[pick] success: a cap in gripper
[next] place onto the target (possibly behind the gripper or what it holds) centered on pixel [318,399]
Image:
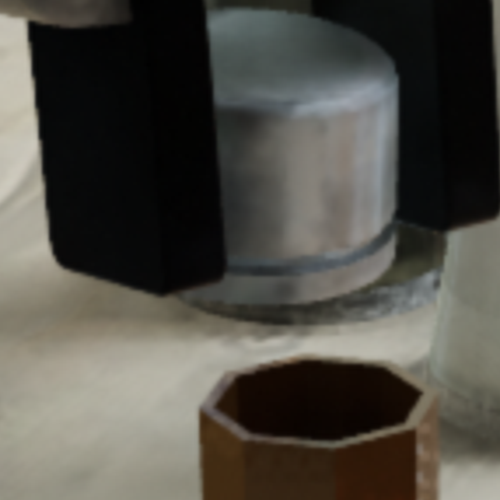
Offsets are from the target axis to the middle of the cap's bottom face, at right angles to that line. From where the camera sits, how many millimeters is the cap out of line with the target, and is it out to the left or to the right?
6.7 mm, to the left
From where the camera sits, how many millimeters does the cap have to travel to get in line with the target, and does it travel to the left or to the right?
6.7 mm, to the right
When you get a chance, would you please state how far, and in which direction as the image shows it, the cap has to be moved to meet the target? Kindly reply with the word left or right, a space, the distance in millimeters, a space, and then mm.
right 6.7 mm
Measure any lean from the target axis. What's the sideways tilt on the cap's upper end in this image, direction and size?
Right, 5°
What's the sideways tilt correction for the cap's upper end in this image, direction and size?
Left, 5°
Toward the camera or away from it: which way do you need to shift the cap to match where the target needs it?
Toward
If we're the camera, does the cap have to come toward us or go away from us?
toward us
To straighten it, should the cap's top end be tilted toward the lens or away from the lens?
Away from the lens, 4 degrees.
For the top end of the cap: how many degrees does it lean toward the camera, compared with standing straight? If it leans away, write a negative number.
+4°
